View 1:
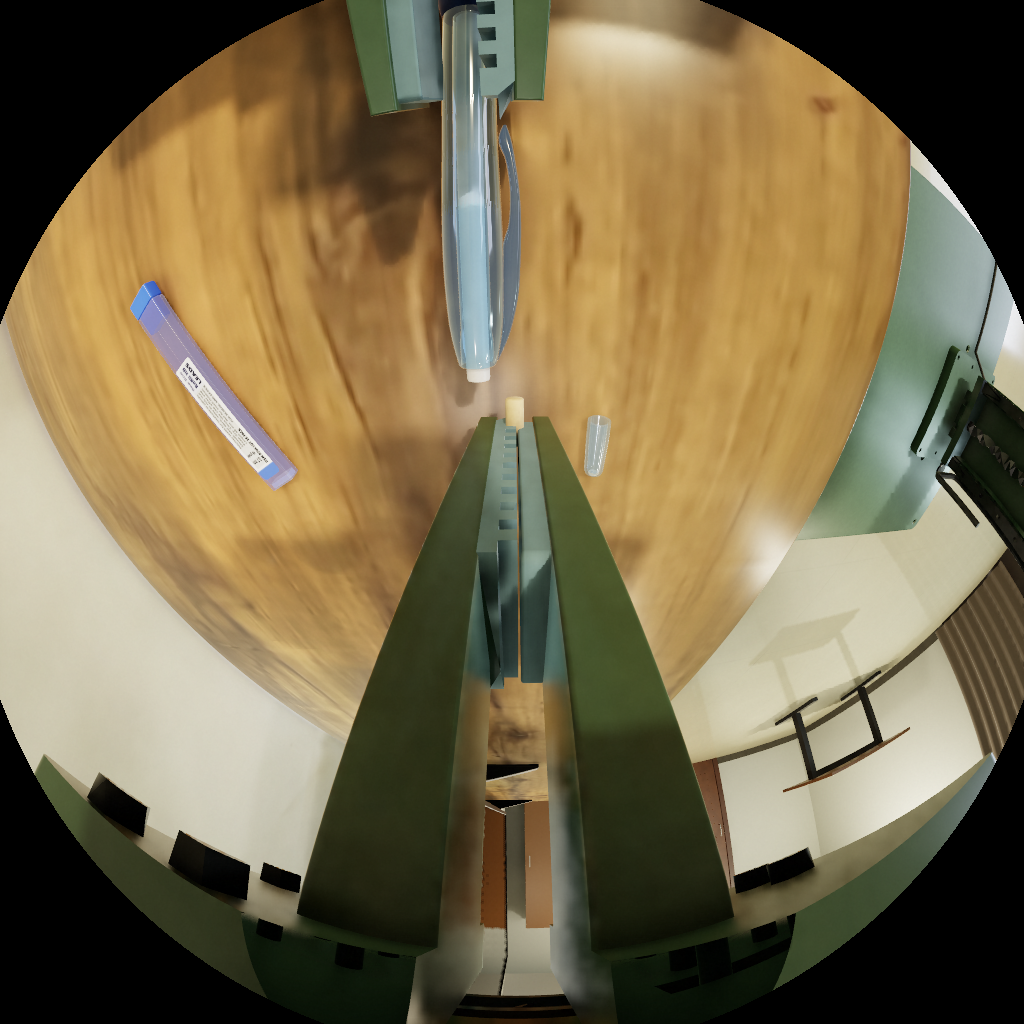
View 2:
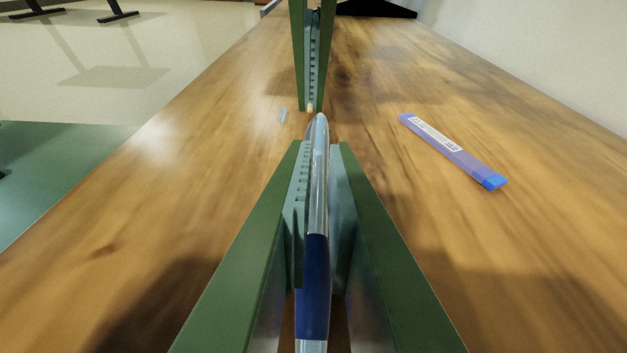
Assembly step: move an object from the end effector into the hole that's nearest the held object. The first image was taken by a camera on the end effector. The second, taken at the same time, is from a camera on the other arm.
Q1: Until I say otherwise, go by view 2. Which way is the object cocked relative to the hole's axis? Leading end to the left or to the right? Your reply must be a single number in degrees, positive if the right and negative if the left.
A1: 0
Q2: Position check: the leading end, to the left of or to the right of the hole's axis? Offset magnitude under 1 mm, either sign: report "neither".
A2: left
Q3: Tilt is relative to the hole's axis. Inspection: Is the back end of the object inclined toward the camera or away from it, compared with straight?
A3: The back end is inclined 8° toward the camera.
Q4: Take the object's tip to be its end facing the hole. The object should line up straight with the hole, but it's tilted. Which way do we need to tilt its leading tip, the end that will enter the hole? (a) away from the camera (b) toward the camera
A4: b
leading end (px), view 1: (514, 397)
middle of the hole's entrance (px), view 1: (478, 379)
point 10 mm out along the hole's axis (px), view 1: (481, 427)
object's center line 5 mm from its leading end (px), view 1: (514, 422)
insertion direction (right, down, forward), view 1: [-0.02, -0.80, -0.60]
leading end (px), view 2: (309, 111)
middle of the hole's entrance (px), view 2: (320, 115)
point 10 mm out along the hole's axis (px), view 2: (320, 106)
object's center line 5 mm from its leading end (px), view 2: (310, 105)
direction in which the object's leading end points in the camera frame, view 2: [-0.05, 0.86, -0.50]
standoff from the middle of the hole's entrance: 4.1 mm
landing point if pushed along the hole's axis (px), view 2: (309, 115)
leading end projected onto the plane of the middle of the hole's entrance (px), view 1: (514, 377)
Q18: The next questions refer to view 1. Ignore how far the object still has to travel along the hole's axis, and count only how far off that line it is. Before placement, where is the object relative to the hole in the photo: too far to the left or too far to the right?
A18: It's too far to the right.
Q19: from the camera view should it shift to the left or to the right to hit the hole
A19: to the left
